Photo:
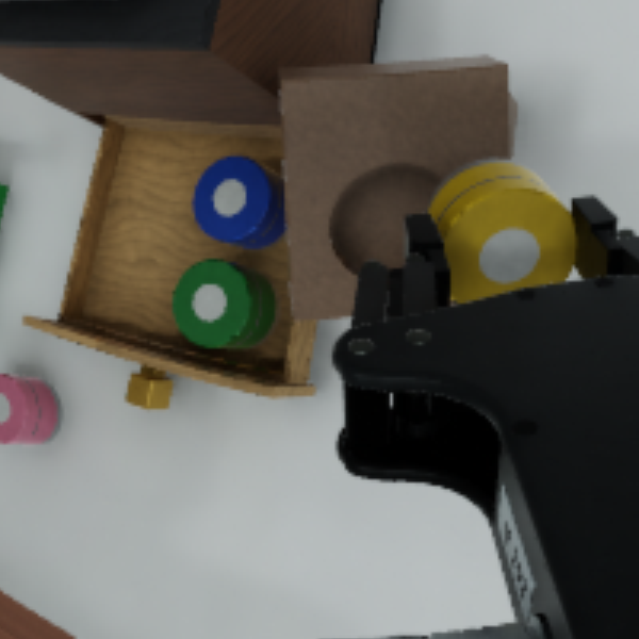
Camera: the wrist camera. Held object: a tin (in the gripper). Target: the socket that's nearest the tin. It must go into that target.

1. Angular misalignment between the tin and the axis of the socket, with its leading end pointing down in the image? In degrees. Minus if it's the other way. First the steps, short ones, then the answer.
Leading end at (488, 217)
20 mm back along its center line: (503, 245)
If it were straight, that would be at (510, 241)
The difference has a component of 3.4 px down in the image
At about 3.39 px/mm, that's 3.4 / 3.39 = 1.0 mm
Its back end leans asin(1.0 / 20) = 3° that way, so its leading end points up in the image
Answer: -3
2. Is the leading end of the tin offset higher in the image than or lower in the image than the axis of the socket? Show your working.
Leading end at (488, 217), socket at (396, 226)
Gap along the axis ≈ 32.0 mm
Pushed straight in, it lands at (459, 187)
Its miss has a component of 34.7 px up in the image
Scale that way ≈ 2.8 px/mm
Offset = 34.7 / 2.8 = 12.4 mm
Answer: Higher
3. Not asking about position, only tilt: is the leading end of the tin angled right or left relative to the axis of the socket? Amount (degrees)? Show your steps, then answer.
Leading end at (488, 217)
20 mm back along its center line: (503, 245)
If it were straight, that would be at (510, 241)
The difference has a component of 6.5 px left
At about 3.57 px/mm, that's 6.5 / 3.57 = 1.8 mm
Its back end leans asin(1.8 / 20) = 5° that way, so its leading end points right
Answer: 5° right
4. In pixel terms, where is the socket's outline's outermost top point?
(397, 163)
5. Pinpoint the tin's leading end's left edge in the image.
(424, 220)
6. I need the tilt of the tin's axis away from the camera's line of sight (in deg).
26
